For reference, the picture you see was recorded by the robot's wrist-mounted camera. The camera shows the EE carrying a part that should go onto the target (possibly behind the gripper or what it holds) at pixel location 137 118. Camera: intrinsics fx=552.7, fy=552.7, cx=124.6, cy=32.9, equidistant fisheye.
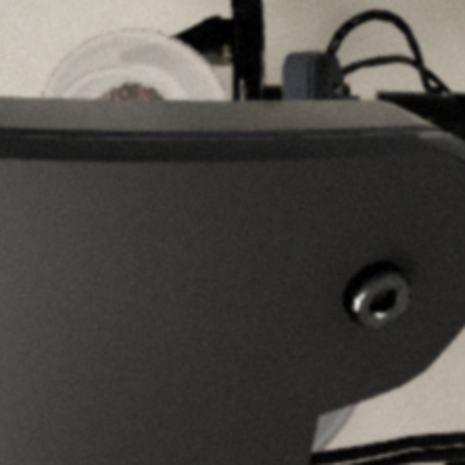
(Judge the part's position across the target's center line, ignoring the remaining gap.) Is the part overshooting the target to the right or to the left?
left

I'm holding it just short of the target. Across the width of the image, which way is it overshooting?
To the left.

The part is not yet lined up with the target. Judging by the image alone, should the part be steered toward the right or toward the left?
Toward the right

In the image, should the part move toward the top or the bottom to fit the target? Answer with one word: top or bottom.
top
